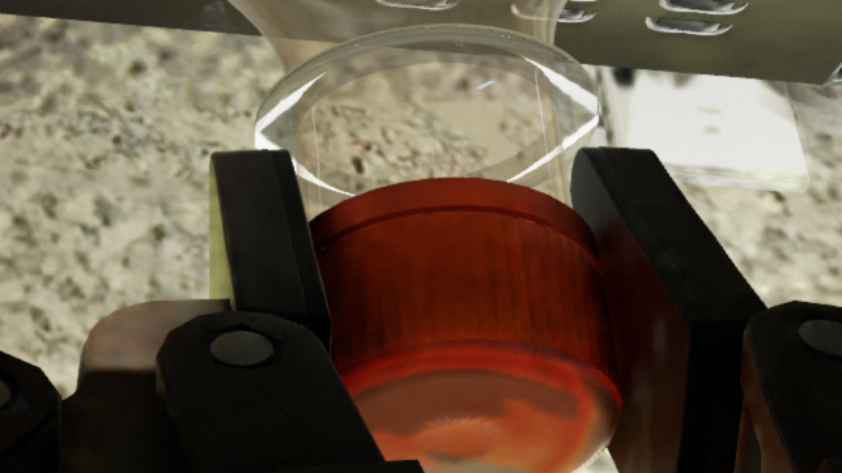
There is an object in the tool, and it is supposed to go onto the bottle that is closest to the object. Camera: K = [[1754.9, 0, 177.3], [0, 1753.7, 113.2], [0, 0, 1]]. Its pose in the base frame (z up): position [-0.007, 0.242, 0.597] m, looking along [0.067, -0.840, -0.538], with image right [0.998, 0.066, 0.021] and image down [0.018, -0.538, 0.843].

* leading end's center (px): (436, 274)
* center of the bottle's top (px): (426, 136)
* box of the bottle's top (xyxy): [254, 38, 598, 220]
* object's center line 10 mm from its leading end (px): (447, 368)
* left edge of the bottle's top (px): (255, 155)
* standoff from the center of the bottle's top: 14.8 mm
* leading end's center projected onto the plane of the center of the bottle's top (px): (420, 137)
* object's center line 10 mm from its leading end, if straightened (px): (447, 375)

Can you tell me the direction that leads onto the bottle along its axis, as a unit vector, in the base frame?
[0.00, 0.00, -1.00]

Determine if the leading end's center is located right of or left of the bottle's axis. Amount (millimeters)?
0.5 mm left

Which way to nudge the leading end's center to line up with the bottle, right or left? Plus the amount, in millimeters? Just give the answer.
0.5 mm right

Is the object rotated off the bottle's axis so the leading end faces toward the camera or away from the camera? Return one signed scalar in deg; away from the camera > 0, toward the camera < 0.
7

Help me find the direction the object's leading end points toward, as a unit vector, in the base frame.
[0.02, -0.12, -0.99]

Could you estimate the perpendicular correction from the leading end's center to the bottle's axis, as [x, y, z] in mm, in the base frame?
[0.5, 0.1, 0.0]

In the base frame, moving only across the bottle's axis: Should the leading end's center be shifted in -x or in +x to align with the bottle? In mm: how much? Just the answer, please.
0.5 mm +x
